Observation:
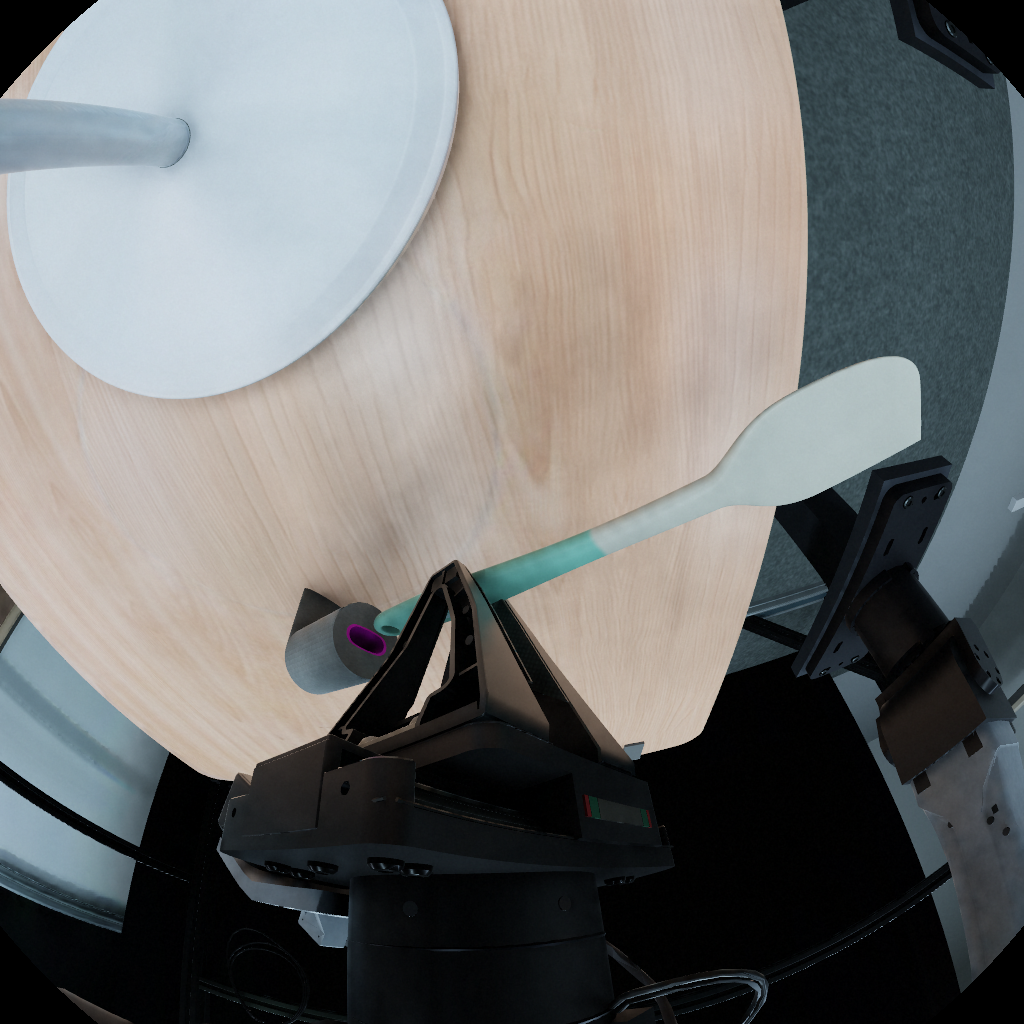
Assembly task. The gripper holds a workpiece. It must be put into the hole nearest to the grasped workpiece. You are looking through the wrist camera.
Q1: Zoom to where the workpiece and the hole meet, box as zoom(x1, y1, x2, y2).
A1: zoom(320, 570, 420, 670)
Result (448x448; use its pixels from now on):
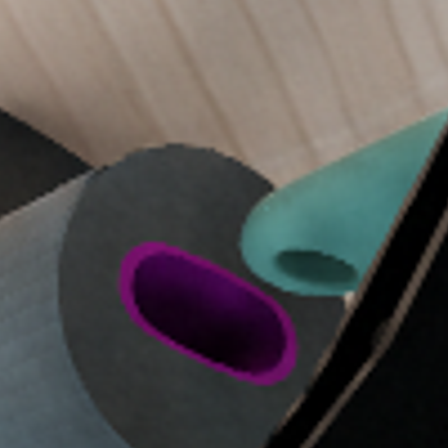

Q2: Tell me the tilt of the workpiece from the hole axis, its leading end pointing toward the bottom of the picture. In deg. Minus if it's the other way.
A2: -2

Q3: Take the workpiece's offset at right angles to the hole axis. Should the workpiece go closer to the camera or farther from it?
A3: Closer

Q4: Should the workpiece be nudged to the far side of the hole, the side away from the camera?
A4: No
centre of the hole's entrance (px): (210,314)
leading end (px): (267,262)
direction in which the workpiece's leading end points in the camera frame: [-0.78, 0.39, 0.48]
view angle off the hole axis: 37°
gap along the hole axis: 8.2 mm
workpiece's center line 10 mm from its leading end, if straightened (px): (330,234)
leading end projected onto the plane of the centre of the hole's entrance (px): (218,282)
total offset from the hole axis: 3.6 mm
